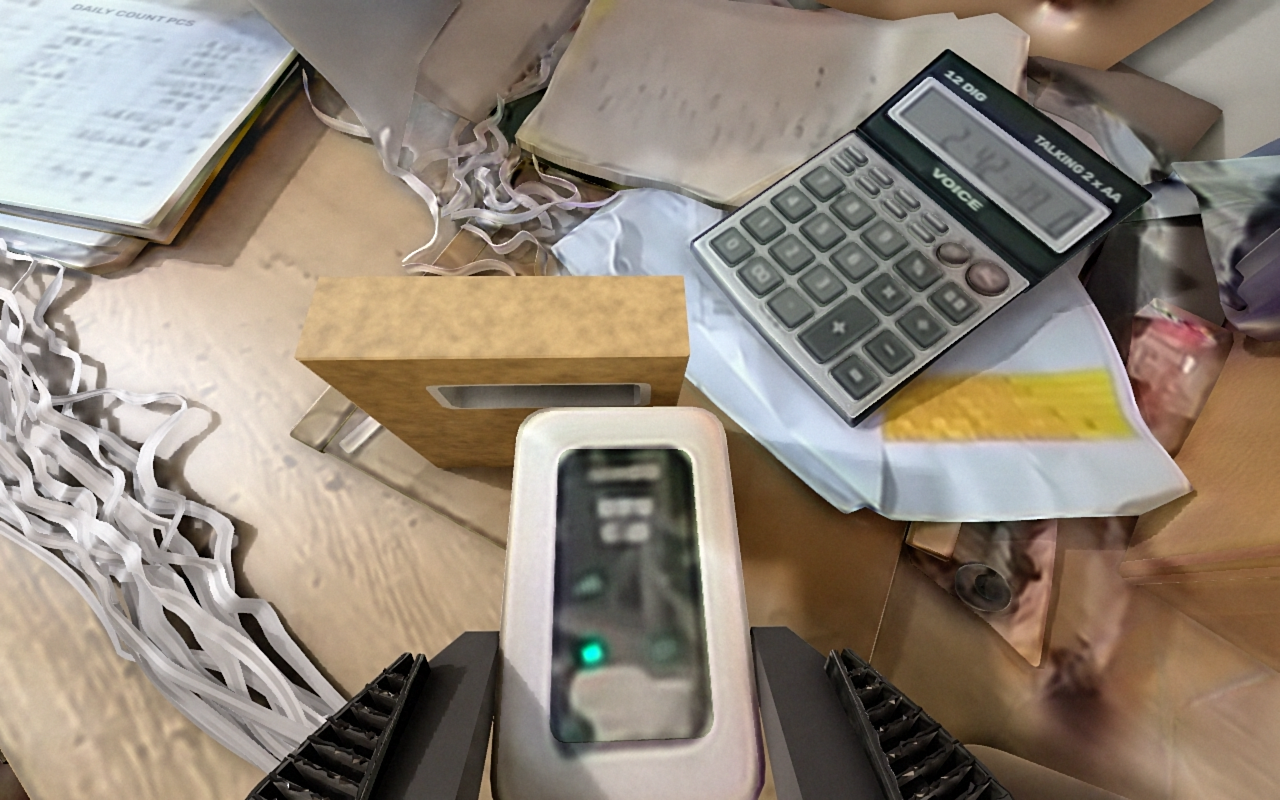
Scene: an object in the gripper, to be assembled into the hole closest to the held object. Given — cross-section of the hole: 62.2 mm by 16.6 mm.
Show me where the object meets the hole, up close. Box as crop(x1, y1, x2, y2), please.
crop(360, 180, 980, 800)
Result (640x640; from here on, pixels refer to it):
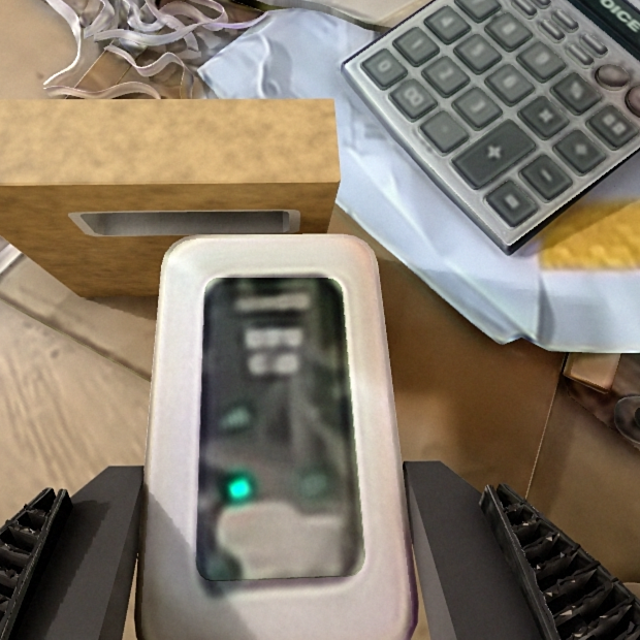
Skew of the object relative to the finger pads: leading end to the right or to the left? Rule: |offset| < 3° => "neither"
neither
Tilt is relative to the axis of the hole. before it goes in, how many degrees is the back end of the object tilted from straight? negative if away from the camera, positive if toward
-2°
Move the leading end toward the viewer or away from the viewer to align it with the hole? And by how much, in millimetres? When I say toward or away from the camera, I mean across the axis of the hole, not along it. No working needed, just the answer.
away, 6 mm
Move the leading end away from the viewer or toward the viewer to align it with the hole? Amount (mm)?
away, 6 mm
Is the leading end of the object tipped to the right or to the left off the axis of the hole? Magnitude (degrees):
0°
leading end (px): [269, 239]
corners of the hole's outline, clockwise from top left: [77, 212], [291, 210], [289, 232], [96, 235]
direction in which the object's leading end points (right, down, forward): [-0.03, -0.92, 0.38]
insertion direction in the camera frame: [-0.03, -0.91, 0.41]
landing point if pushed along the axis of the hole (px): [269, 216]
